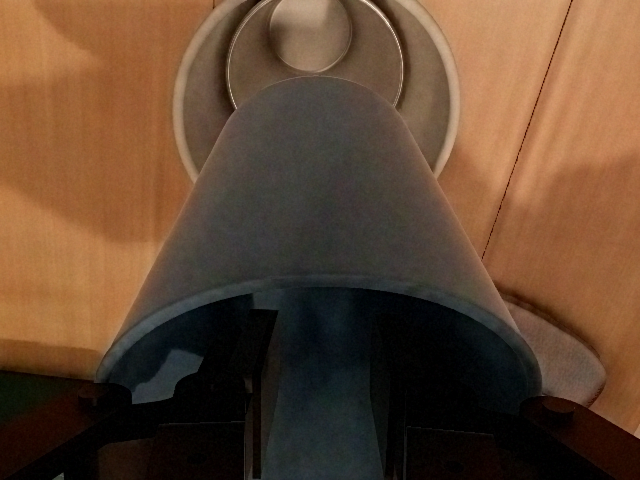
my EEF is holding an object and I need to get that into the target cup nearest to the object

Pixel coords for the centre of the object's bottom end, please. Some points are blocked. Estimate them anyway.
[315, 153]
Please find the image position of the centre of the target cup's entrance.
[317, 123]
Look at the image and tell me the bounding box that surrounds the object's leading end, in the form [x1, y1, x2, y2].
[222, 72, 408, 220]
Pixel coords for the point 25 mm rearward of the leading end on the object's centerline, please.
[315, 218]
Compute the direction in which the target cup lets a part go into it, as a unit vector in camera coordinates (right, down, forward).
[-0.03, -0.54, 0.84]
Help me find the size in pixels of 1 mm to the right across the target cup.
3.2
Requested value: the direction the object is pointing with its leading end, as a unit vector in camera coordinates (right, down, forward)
[-0.01, -0.72, 0.69]
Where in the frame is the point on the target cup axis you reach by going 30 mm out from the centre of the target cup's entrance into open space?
[320, 165]
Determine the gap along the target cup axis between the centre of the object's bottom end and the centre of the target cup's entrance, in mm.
33.0
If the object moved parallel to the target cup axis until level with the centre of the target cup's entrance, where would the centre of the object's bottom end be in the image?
[312, 109]
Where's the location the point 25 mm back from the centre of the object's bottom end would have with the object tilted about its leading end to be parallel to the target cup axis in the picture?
[317, 198]
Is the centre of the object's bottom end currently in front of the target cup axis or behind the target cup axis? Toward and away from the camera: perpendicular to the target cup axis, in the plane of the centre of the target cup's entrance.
in front
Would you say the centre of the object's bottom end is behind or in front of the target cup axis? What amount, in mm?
5.0 mm in front
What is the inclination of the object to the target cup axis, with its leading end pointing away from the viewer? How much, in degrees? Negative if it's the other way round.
-14
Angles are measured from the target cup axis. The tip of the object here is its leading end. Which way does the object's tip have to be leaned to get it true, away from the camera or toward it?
Away
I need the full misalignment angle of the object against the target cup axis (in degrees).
14
